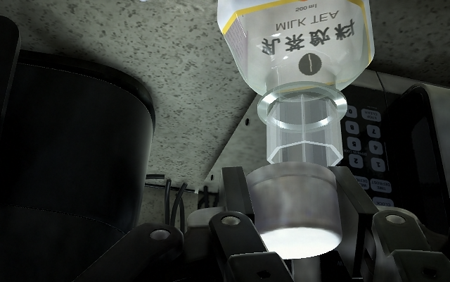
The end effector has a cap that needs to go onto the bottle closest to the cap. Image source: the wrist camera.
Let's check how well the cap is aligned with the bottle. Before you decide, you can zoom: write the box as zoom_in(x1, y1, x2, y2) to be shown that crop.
zoom_in(210, 70, 400, 260)
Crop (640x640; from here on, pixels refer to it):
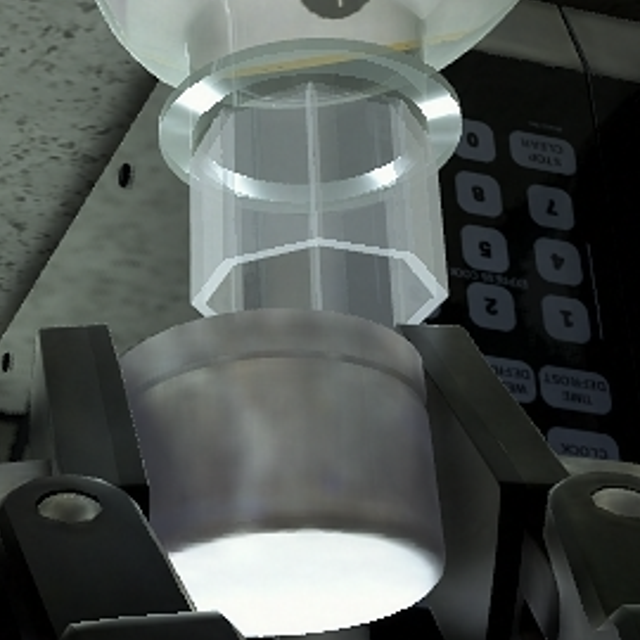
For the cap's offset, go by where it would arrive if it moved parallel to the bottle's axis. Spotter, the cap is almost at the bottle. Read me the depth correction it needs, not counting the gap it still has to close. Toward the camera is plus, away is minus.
-4 mm
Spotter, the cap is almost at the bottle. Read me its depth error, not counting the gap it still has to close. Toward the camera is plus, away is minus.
+4 mm
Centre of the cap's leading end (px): [262, 378]
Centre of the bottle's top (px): [318, 300]
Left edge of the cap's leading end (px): [104, 390]
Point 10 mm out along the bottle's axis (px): [322, 387]
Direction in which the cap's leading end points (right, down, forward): [-0.02, -0.87, 0.50]
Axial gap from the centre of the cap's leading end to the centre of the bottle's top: 10 mm
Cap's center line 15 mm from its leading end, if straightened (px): [266, 520]
